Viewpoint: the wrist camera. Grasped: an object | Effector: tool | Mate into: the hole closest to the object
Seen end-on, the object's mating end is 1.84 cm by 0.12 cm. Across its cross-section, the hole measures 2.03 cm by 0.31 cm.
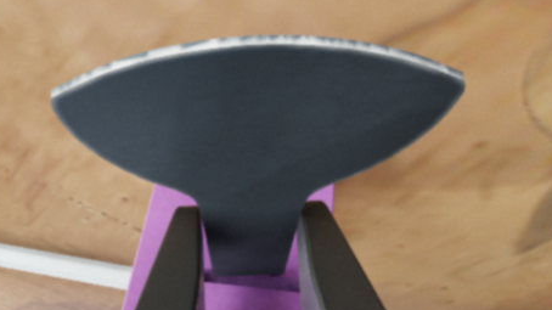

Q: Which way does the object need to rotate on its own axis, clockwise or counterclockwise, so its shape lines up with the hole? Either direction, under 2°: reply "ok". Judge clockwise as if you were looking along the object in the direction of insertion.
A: Clockwise
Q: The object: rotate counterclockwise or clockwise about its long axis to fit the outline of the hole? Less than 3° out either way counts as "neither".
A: Clockwise
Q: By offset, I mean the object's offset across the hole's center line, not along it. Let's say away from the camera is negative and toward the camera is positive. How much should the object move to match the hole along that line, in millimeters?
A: +2 mm
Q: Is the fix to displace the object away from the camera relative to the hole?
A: No
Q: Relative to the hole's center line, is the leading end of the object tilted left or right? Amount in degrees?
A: Left, 0.8°
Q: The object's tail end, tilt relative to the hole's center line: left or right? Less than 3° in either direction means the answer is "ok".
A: ok
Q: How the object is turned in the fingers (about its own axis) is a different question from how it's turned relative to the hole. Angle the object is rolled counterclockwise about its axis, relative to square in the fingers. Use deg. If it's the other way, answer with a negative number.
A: -0.3
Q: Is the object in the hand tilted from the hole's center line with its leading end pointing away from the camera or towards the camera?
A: Away
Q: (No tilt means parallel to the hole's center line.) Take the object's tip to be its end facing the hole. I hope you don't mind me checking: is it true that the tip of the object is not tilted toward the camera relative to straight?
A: Yes
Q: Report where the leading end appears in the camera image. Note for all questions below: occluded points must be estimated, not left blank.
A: (248, 272)
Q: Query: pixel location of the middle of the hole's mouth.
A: (250, 280)
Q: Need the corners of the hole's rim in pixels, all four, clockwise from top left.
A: (200, 267), (303, 279), (302, 293), (198, 281)
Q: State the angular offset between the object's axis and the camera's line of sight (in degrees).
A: 19.3°
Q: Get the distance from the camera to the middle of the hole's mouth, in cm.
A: 13.9 cm
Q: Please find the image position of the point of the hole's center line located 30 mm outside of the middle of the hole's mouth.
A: (250, 184)
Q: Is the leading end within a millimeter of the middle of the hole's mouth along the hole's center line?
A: Yes
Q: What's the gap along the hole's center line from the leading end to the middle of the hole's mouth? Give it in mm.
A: 0 mm
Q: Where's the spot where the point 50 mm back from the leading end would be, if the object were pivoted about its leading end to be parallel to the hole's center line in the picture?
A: (247, 87)
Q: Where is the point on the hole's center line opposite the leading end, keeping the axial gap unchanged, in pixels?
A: (250, 279)
